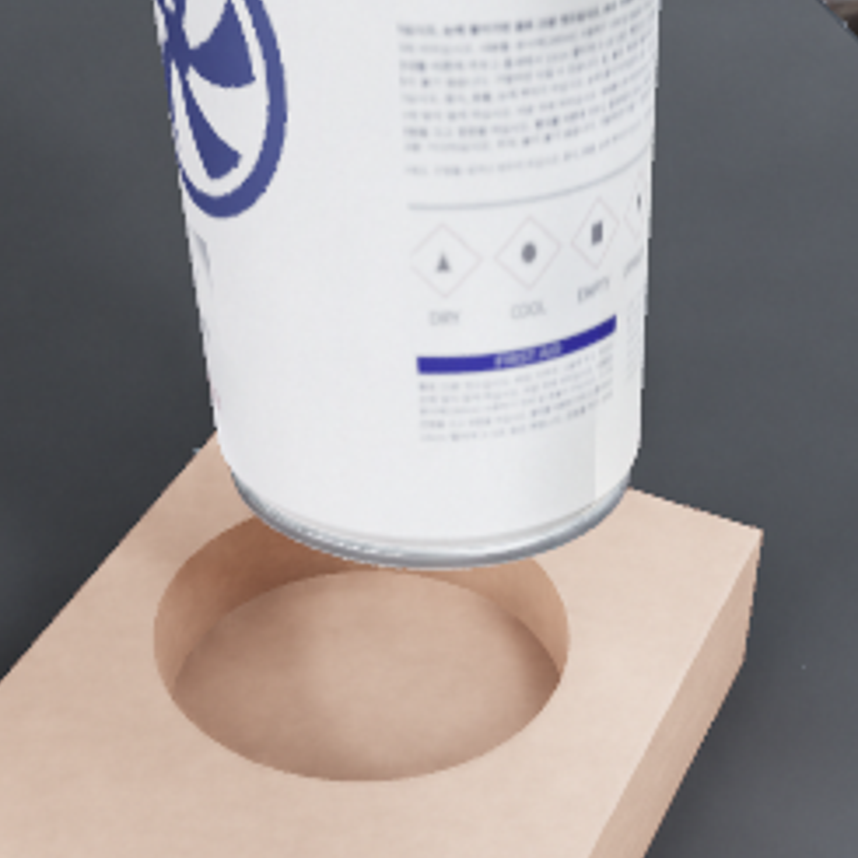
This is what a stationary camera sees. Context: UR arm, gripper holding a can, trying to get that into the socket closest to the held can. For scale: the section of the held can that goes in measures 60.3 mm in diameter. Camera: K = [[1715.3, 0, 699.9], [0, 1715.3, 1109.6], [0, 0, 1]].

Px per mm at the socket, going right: 6.3
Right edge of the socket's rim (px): (569,624)
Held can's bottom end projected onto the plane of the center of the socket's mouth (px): (439,616)
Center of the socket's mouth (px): (364,629)
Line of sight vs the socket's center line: 48°
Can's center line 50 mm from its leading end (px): (415,90)
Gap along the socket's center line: 29.0 mm
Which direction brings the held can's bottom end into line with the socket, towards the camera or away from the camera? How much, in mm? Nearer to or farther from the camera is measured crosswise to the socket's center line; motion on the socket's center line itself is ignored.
Towards, 2.6 mm
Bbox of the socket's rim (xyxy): [152, 496, 568, 781]
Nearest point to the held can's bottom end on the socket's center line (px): (350,476)
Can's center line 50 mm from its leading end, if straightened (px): (417,119)
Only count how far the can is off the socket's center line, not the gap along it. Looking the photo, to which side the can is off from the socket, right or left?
Right
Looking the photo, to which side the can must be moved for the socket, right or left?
Left
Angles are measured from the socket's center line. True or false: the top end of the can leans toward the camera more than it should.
False
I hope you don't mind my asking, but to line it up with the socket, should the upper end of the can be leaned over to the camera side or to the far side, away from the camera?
Camera side
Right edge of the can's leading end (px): (628,462)
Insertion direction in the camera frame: [-0.09, 0.53, 0.84]
